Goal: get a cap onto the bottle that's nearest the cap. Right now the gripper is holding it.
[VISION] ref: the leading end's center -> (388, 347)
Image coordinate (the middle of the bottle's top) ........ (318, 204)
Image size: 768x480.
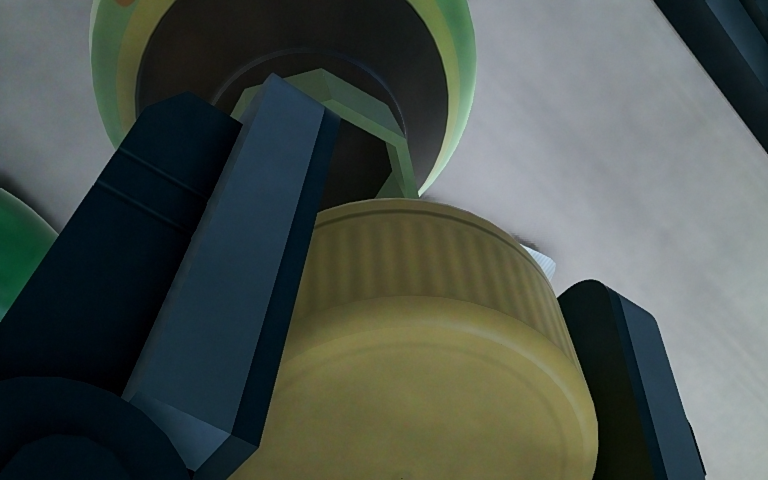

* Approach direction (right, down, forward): [-0.17, -0.47, 0.87]
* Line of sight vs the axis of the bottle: 26°
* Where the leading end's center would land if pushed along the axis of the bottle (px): (350, 218)

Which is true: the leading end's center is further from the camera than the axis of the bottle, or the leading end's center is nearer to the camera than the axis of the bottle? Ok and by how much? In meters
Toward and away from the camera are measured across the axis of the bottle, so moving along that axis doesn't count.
Further, 0.0029 m

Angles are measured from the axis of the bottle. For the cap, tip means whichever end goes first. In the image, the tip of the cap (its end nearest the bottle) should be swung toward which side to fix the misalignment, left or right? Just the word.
left

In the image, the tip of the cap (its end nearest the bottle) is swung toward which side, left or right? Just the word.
right
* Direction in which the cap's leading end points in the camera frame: [-0.06, -0.47, 0.88]
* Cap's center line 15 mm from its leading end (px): (401, 465)
